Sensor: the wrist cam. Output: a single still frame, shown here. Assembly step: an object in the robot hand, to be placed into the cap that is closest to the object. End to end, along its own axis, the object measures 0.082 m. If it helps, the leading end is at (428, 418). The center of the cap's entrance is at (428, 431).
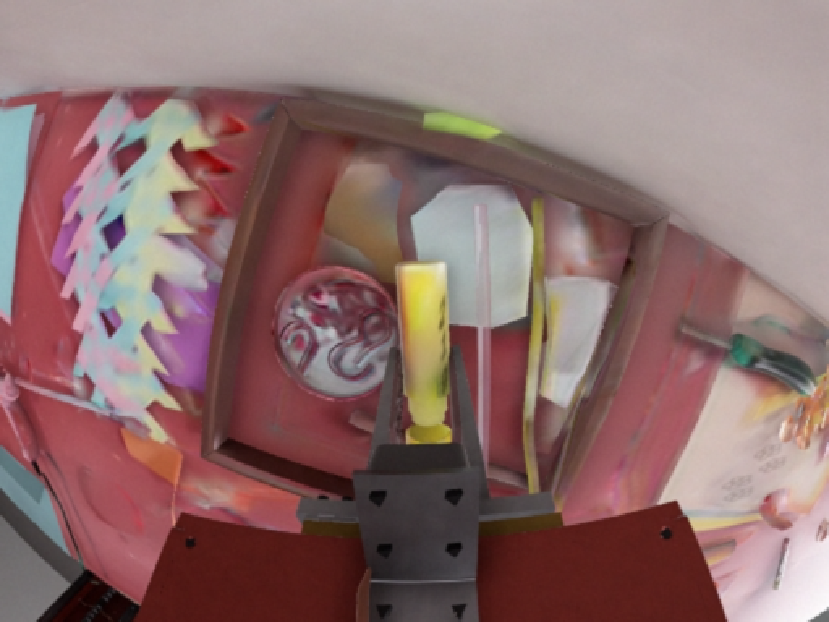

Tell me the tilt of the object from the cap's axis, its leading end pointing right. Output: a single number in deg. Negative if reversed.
1

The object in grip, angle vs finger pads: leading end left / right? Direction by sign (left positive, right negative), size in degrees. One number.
0

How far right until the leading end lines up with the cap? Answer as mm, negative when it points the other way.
0.0
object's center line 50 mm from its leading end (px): (423, 327)
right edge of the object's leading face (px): (444, 417)
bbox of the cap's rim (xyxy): [408, 423, 448, 441]
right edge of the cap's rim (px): (448, 431)
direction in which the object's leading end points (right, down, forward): [0.06, 0.98, 0.19]
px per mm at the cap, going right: 1.9
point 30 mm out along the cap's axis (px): (427, 380)
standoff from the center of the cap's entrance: 7.3 mm
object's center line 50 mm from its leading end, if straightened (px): (426, 327)
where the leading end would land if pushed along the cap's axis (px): (428, 430)
